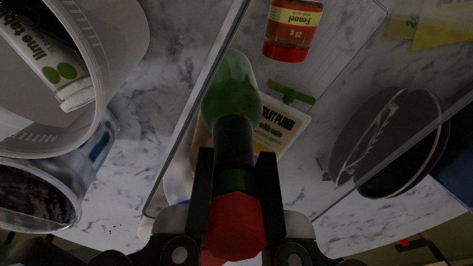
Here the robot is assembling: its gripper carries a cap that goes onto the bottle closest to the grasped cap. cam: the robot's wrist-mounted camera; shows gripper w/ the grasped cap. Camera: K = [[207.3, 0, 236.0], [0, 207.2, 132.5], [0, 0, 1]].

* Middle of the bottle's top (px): (235, 203)
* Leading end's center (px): (234, 212)
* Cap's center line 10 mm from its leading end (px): (235, 233)
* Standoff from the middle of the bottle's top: 4 mm
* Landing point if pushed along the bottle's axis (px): (234, 203)
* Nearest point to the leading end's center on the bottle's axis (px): (236, 212)
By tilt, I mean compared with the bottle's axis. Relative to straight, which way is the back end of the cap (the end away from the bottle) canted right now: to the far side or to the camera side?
Camera side
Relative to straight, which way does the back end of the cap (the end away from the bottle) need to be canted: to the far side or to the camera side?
Far side
